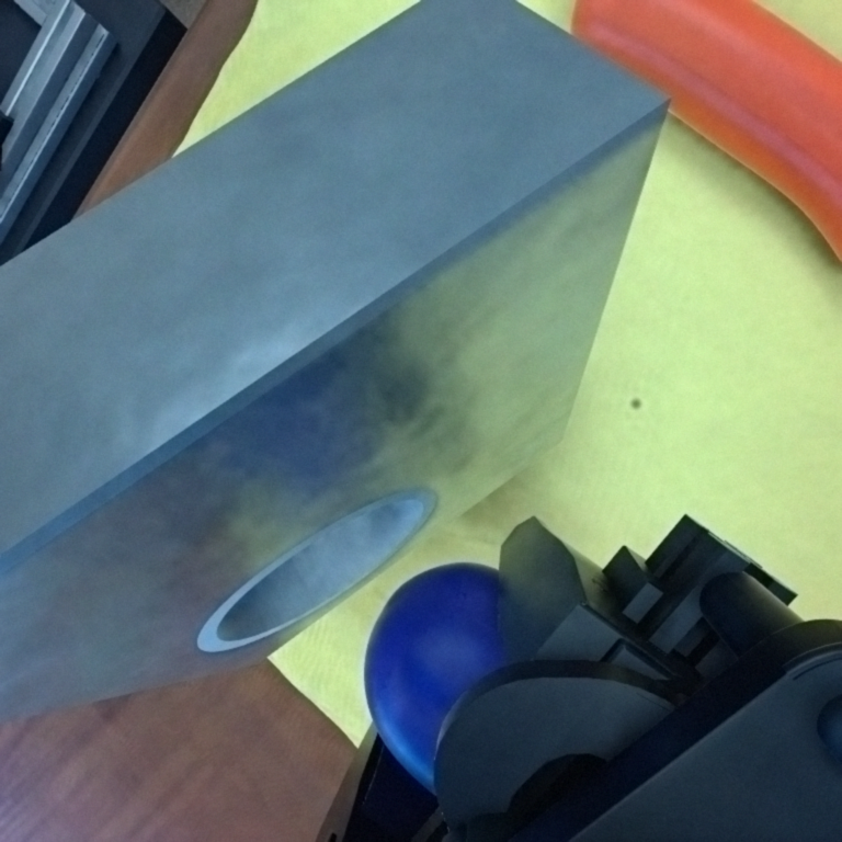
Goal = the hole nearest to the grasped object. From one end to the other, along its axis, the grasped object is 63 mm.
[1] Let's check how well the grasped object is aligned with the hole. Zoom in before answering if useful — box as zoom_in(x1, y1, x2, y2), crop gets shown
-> zoom_in(60, 342, 560, 842)
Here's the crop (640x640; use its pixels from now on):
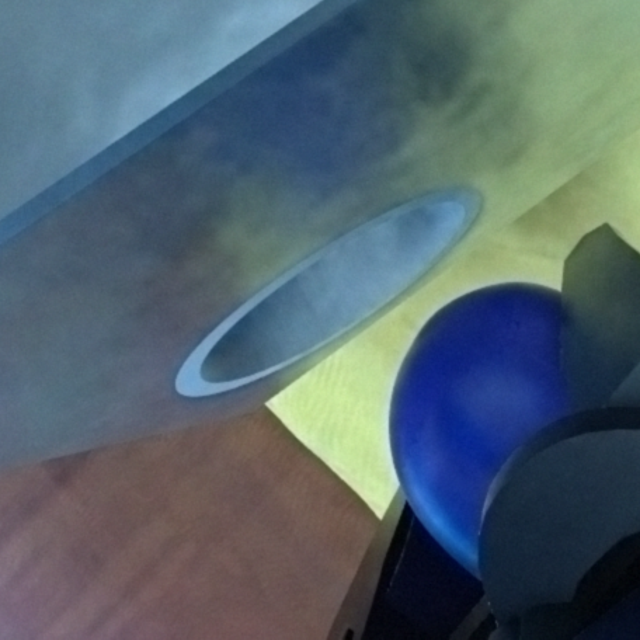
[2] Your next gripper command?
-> Tilt the grasped object's back end 20° left and 20° toward the camera, pivoting on its leading end. Shift the grasped object 5.7 mm left and 9.0 mm toward the camera. Then slide it straight in.
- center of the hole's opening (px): (344, 293)
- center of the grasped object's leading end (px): (418, 336)
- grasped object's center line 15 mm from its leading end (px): (496, 399)
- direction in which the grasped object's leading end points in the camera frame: [-0.77, -0.64, -0.04]
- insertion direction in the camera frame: [-0.56, -0.73, 0.39]
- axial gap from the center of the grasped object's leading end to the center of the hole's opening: 9.2 mm
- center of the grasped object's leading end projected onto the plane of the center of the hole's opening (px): (386, 283)
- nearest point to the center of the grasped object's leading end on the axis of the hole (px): (378, 353)
